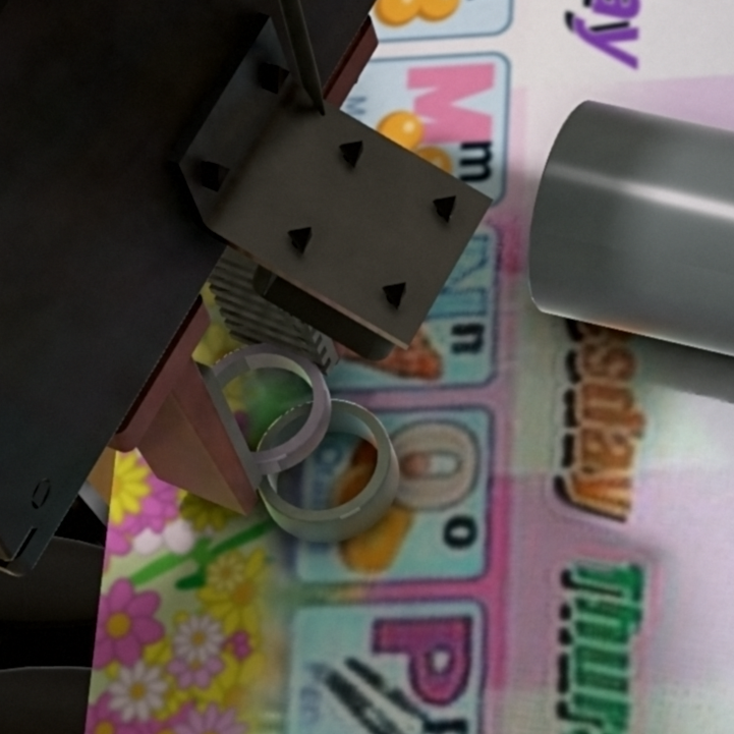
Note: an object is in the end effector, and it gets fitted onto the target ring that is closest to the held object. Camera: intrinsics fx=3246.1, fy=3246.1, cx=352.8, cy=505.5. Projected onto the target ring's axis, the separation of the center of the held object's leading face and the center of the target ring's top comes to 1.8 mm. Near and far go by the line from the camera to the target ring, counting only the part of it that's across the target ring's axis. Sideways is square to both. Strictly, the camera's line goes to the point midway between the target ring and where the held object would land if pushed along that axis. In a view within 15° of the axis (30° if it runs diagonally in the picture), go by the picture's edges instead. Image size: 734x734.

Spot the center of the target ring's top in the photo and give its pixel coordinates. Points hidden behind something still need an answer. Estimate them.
(322,459)
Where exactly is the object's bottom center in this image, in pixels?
(264,415)
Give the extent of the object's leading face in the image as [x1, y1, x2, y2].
[198, 355, 331, 476]
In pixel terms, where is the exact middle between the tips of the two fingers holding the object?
(250,410)
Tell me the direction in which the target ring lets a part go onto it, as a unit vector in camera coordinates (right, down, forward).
[0.19, 0.45, 0.87]
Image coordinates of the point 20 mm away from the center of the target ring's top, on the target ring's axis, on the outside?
(298,405)
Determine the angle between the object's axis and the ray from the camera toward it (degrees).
31°
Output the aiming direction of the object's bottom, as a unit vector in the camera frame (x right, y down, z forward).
[0.18, 0.45, 0.88]
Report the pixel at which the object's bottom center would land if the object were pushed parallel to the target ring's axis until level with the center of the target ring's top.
(266,420)
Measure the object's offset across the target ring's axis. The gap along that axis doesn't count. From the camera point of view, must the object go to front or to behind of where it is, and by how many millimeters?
To front, 12 mm
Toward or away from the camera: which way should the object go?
Toward the camera
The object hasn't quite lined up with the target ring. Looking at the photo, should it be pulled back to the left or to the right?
It should be pulled back to the right.
